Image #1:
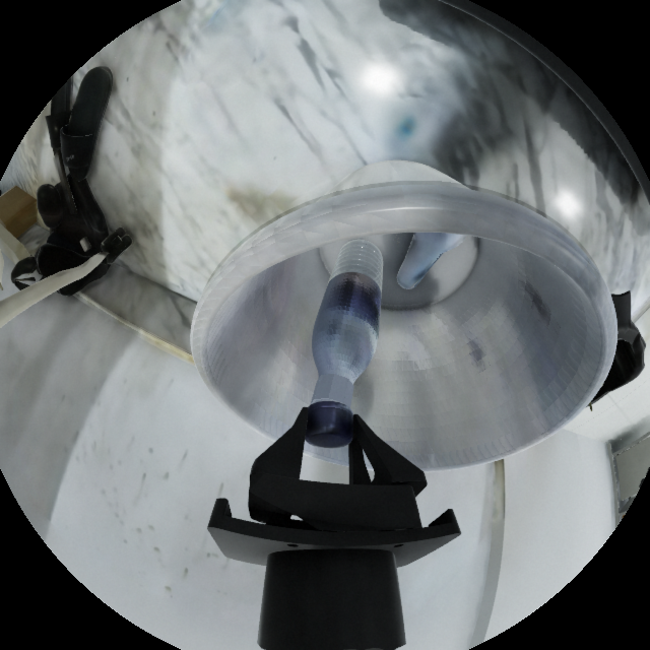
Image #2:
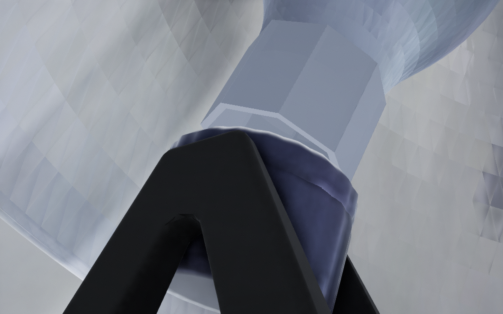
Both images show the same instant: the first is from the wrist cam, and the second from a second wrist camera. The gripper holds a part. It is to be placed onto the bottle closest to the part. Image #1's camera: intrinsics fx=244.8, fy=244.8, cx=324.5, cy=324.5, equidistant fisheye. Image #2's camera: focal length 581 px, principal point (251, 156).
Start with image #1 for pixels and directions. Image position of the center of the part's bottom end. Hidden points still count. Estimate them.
(329, 411)
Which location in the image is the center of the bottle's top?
(330, 407)
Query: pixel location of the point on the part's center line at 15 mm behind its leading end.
(328, 429)
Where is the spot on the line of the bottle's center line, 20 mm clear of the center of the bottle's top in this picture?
(324, 432)
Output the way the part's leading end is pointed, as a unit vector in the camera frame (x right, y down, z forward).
[0.06, -0.64, 0.77]
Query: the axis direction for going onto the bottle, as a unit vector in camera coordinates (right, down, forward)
[0.21, -0.71, 0.68]
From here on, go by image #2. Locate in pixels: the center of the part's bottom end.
(265, 171)
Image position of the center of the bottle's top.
(272, 156)
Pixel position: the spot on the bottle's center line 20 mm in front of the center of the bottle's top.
(221, 250)
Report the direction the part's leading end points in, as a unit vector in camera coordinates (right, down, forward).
[0.28, -0.86, 0.42]
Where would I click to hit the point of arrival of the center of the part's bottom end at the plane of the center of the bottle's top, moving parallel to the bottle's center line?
(272, 157)
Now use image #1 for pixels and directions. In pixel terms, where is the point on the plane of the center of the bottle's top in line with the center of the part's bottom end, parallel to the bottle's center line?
(330, 407)
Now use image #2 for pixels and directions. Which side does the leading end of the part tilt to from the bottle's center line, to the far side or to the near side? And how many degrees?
1 degree to the near side
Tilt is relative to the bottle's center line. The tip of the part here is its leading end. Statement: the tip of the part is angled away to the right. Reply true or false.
false
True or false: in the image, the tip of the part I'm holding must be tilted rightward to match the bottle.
True
